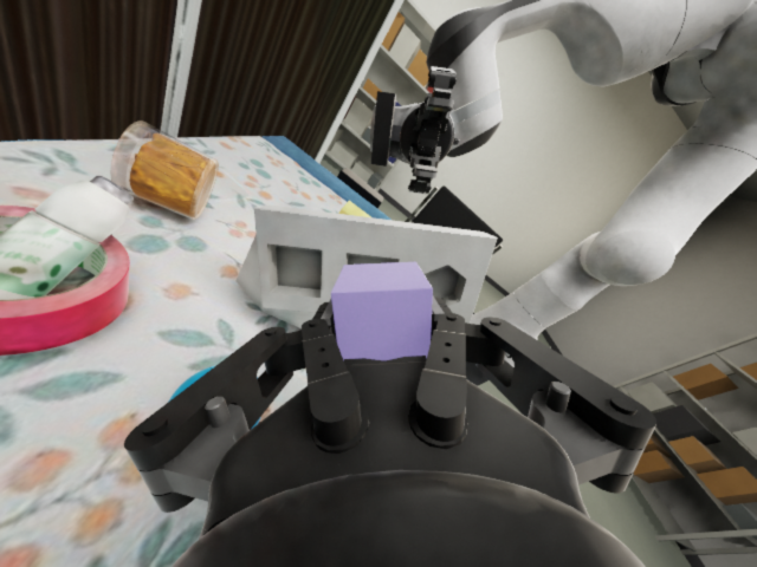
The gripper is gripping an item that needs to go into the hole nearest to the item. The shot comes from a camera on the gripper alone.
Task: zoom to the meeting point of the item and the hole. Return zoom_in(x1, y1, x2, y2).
zoom_in(300, 200, 500, 400)
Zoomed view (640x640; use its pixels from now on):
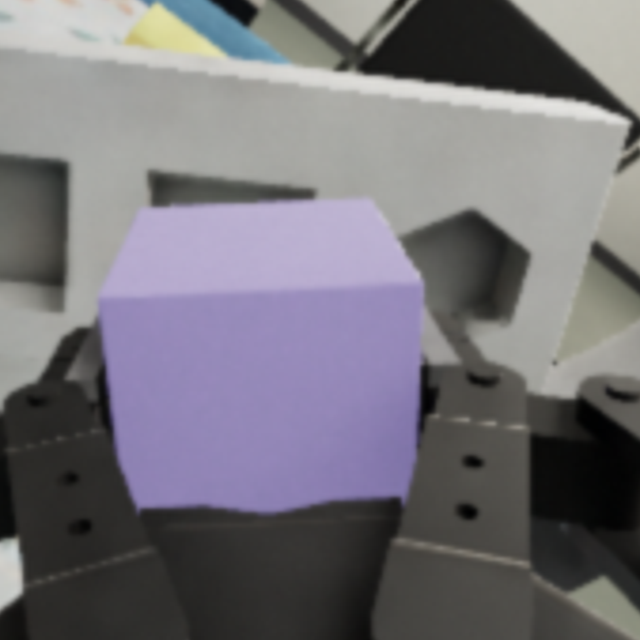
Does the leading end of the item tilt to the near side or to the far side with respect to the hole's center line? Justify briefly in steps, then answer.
If it were straight, the item would be seen about 26° from end-on
It's seen about 24° from end-on
Its back end leans 26 - 24 = 2° to the near side, so its leading end points to the far side
=> Far side
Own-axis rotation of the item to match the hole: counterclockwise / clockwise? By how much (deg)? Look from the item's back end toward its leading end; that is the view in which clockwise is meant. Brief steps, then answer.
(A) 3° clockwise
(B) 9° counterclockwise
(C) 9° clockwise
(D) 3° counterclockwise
Across its leading end, its midline runs from [149, 312] to [369, 303]
Matched to the hole, that would run from [149, 295] to [368, 319]
So it's rolled about 9° counterclockwise
=> C
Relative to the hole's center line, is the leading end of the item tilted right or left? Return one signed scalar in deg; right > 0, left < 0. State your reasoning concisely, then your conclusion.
Leading end at [259, 307]
50 mm back along its center line: [266, 429]
If it were straight, that would be at [267, 439]
The difference has a component of 1.1 px left
At about 6.06 px/mm, that's 1.1 / 6.06 = 0.2 mm
Its back end leans asin(0.2 / 50) = 0° that way
=> 0
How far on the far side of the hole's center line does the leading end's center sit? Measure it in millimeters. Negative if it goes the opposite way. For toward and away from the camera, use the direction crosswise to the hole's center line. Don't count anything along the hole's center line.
-12.5
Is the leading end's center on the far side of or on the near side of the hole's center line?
Near side
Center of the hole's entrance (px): [223, 257]
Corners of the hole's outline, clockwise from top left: [147, 169], [316, 189], [292, 337], [136, 321]
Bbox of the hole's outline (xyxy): [136, 169, 316, 337]
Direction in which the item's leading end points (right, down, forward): [-0.01, -0.35, 0.94]
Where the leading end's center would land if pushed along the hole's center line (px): [254, 219]
